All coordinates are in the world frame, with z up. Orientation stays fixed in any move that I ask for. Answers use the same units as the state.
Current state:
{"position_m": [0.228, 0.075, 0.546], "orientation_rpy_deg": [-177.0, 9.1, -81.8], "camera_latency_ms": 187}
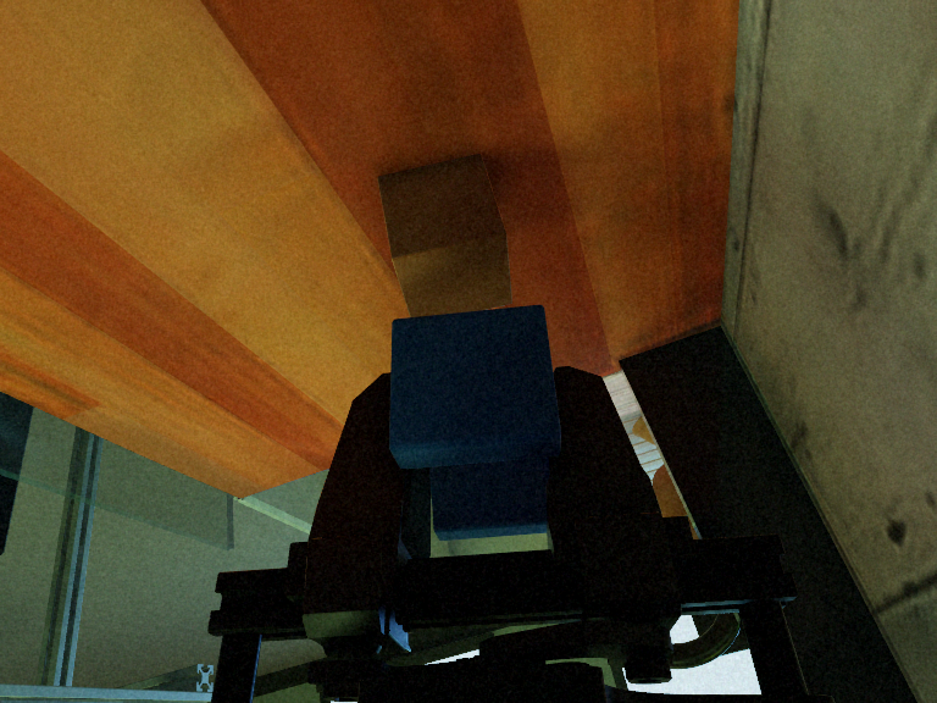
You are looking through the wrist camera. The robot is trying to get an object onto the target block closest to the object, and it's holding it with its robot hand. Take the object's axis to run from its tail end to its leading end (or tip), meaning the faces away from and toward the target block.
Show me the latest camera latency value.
187 ms
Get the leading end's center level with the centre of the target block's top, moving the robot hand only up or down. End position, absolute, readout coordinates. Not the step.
[0.228, 0.075, 0.515]
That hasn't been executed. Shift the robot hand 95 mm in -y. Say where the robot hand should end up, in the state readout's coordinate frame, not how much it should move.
[0.228, -0.020, 0.546]
